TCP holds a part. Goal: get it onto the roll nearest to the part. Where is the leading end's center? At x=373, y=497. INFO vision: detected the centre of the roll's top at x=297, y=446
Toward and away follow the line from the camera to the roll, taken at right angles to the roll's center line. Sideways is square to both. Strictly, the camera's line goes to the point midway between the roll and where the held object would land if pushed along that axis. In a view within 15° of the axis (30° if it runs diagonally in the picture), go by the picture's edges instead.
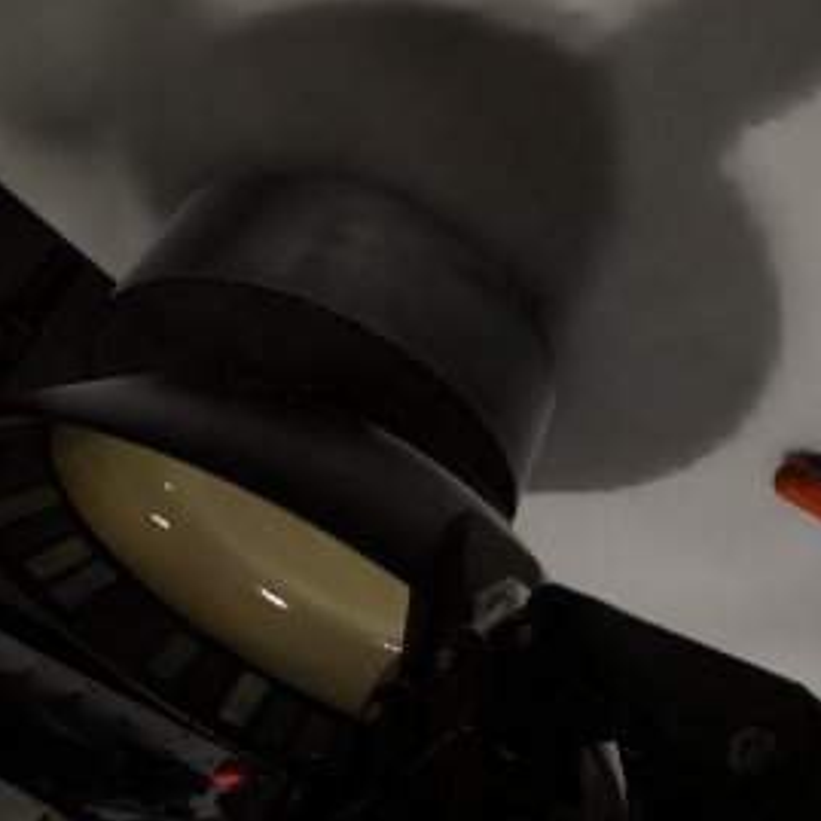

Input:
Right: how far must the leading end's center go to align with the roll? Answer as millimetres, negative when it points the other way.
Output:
-28.5

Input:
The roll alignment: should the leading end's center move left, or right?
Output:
left

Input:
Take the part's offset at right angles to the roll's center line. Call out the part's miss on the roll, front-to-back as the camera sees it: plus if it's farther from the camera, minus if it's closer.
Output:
-12.8 mm

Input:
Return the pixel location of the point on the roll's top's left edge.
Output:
x=84, y=345

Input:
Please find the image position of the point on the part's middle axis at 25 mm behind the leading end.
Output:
x=333, y=564

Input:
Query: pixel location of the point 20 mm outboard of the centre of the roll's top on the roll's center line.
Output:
x=270, y=497

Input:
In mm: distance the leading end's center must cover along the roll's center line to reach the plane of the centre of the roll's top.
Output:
11.9 mm

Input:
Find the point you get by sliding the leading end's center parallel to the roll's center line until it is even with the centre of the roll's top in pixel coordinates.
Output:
x=387, y=466

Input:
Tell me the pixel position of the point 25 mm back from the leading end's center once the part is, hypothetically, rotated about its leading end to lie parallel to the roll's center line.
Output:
x=341, y=568
